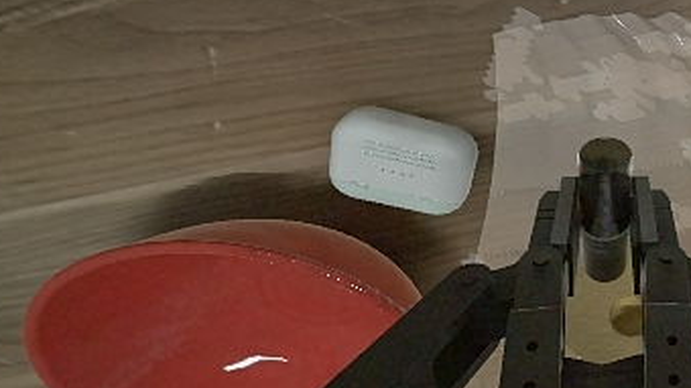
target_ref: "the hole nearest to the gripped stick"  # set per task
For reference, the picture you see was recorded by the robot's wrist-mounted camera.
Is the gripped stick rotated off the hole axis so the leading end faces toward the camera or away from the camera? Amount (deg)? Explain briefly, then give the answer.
If it were straight, the gripped stick would be seen about 43° from end-on
It's seen about 34° from end-on
Its tail end leans 43 - 34 = 9° toward the camera, so its leading end points away from the camera
Answer: away, 9°

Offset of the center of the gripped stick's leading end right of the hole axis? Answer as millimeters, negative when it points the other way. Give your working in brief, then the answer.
Leading end at (605, 264), hole at (631, 315)
Gap along the axis ≈ 31.8 mm
Pushed straight in, it lands at (603, 316)
Its miss has a component of 28.4 px left
Scale that way ≈ 2.26 px/mm
Offset = 28.4 / 2.26 = 12.6 mm
Answer: -12.6

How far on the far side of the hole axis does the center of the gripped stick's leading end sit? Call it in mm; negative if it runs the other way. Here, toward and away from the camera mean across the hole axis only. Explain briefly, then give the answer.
Leading end at (605, 264), hole at (631, 315)
Gap along the axis ≈ 31.8 mm
Pushed straight in, it lands at (603, 316)
Its miss has a component of 1.0 px toward the camera
Scale that way ≈ 1.97 px/mm
Offset = 1.0 / 1.97 = 0.5 mm
Answer: -0.5

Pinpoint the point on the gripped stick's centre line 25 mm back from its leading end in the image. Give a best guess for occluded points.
(605, 224)

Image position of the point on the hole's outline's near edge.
(631, 336)

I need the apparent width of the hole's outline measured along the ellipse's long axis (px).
45 px

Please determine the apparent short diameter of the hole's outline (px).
39 px

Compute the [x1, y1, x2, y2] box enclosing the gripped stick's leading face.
[582, 245, 627, 284]

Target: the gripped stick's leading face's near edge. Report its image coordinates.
(603, 284)

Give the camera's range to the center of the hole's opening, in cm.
22.7 cm

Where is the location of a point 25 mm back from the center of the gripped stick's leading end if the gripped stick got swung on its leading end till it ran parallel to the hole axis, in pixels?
(606, 217)

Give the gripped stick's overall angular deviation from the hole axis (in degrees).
9°
